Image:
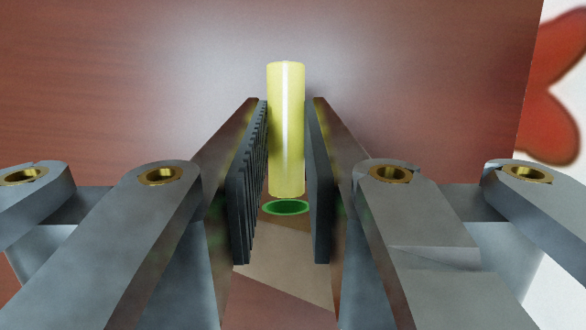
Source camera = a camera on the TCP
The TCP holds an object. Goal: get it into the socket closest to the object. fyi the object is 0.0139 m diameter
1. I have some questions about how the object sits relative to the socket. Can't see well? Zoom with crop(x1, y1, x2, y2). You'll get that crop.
crop(170, 40, 420, 290)
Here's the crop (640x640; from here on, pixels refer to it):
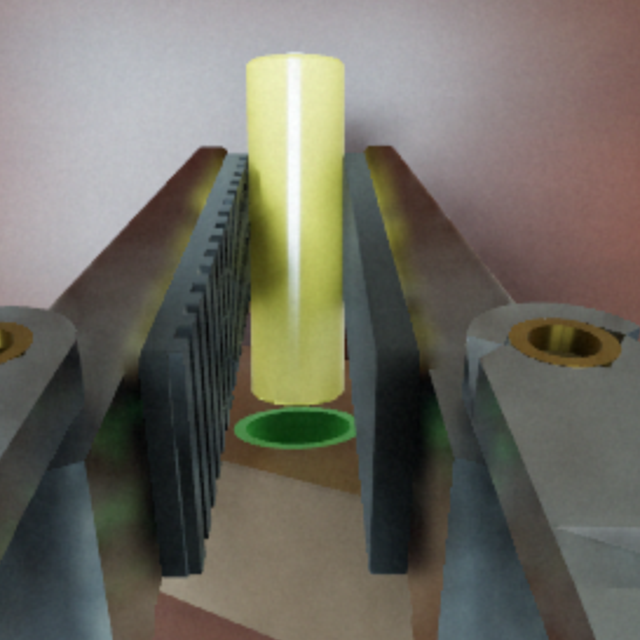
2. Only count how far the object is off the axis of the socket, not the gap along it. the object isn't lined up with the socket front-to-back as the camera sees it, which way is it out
forward, toward the camera
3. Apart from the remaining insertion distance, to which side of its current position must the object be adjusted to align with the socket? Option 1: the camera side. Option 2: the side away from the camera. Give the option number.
2
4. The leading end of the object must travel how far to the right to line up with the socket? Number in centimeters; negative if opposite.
0.0
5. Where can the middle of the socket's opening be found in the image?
(298, 426)
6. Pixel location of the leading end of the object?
(298, 402)
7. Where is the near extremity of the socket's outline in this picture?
(298, 444)
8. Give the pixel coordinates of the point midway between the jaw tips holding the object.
(296, 224)
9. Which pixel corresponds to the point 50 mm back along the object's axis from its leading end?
(295, 60)
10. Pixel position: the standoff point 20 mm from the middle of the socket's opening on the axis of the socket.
(295, 307)
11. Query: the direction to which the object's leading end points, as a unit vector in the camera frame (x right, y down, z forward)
[0.00, 0.98, 0.17]
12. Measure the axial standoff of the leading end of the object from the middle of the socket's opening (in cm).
0.7 cm
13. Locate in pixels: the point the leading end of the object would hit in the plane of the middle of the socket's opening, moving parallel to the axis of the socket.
(299, 445)
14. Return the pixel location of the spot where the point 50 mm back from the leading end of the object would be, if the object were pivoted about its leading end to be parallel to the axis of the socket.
(288, 60)
